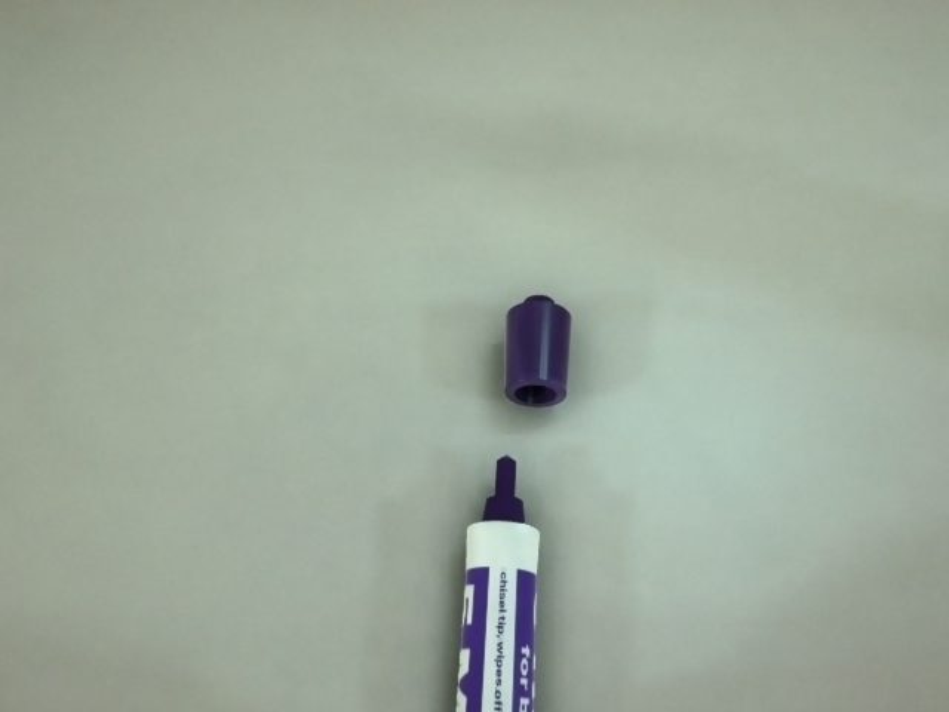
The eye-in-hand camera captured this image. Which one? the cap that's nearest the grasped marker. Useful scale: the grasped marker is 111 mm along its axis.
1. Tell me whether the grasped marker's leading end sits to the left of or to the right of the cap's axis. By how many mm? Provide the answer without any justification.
left, 7 mm
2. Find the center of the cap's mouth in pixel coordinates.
x=535, y=394
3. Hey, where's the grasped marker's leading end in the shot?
x=506, y=454
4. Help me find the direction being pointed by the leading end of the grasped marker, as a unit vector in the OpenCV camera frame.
[0.07, -0.87, 0.49]
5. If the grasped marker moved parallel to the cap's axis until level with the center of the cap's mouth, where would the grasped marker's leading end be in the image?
x=510, y=392
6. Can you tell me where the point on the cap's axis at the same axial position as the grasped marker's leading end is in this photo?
x=532, y=456
